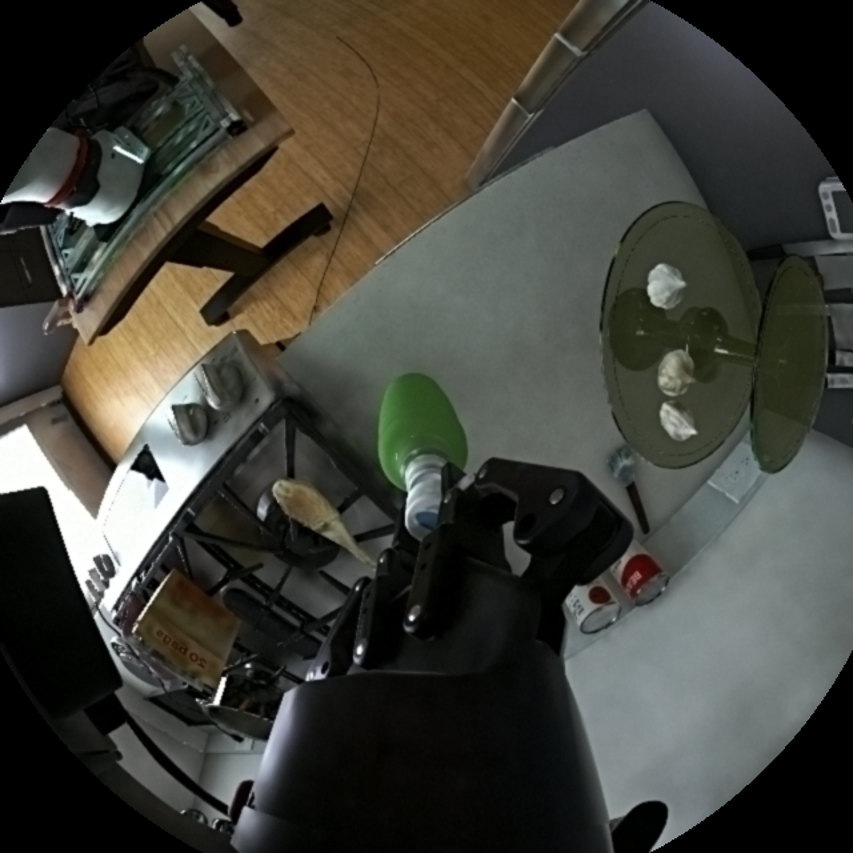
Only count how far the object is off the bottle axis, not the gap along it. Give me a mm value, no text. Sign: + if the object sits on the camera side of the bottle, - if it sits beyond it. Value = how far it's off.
2.3
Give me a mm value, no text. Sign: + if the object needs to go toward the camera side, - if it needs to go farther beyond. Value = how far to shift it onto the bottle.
-2.3
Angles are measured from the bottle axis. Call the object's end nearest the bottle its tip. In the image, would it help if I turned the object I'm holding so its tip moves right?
No
